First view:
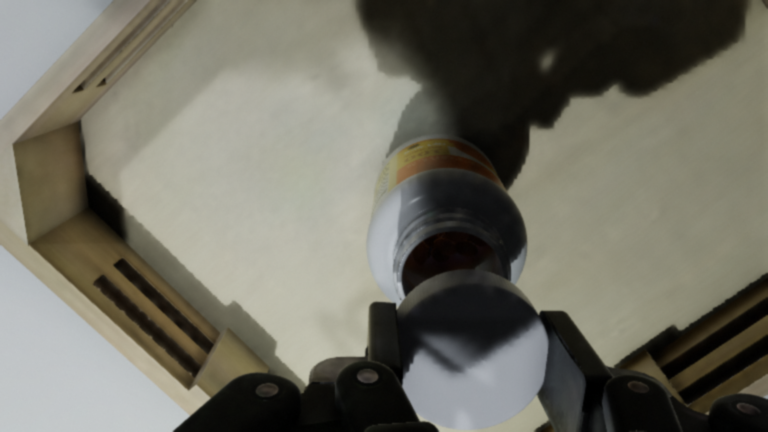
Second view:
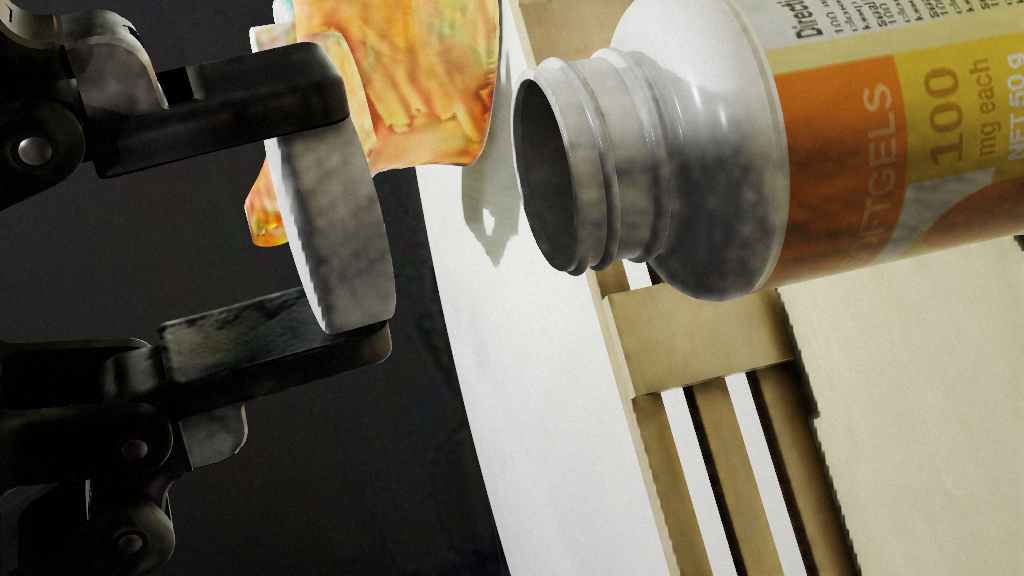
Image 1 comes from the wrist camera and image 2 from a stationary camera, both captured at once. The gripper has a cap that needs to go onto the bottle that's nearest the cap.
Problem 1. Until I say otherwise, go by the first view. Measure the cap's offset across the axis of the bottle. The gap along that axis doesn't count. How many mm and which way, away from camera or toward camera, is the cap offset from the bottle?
4.2 mm away from the camera.
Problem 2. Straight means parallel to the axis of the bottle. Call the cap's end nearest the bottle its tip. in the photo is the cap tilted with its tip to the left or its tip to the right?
left
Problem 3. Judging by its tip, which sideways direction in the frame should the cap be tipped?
Right
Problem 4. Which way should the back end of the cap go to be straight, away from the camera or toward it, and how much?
Away from the camera, 2.6 degrees.
